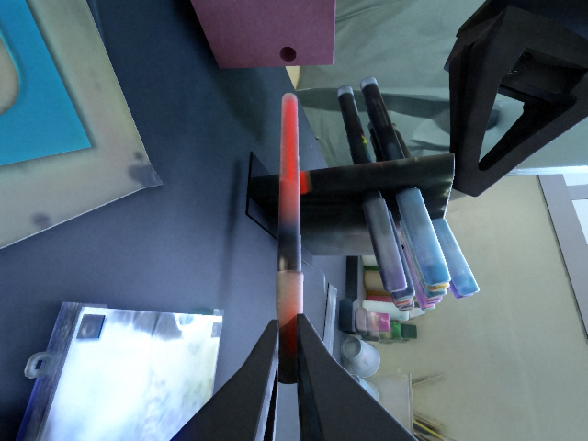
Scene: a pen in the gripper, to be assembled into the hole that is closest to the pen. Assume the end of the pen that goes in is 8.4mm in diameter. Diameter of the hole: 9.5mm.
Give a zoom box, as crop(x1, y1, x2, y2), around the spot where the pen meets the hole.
crop(230, 30, 370, 170)
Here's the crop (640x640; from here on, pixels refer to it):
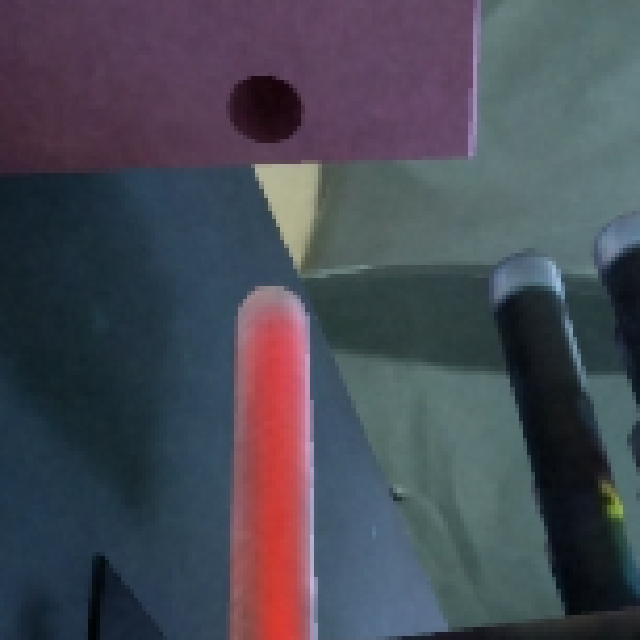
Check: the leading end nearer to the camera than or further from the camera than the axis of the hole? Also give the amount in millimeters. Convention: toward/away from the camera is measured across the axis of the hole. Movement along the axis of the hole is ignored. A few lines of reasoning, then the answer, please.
Leading end at (272, 304), hole at (265, 110)
Gap along the axis ≈ 31.0 mm
Pushed straight in, it lands at (291, 93)
Its miss has a component of 20.1 px nearer to the camera
Scale that way ≈ 7.31 px/mm
Offset = 20.1 / 7.31 = 2.7 mm
So: nearer, 2.7 mm
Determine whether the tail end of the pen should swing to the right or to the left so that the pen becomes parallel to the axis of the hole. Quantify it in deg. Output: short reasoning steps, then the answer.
Leading end at (272, 304)
30 mm back along its center line: (271, 536)
If it were straight, that would be at (251, 537)
The difference has a component of 19.7 px to the right
At about 9.55 px/mm, that's 19.7 / 9.55 = 2.1 mm
Its tail end leans asin(2.1 / 30) = 4° that way, so its leading end points to the left
So: left, 4°
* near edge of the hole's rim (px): (268, 75)
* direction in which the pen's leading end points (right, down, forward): [0.00, -0.95, 0.32]
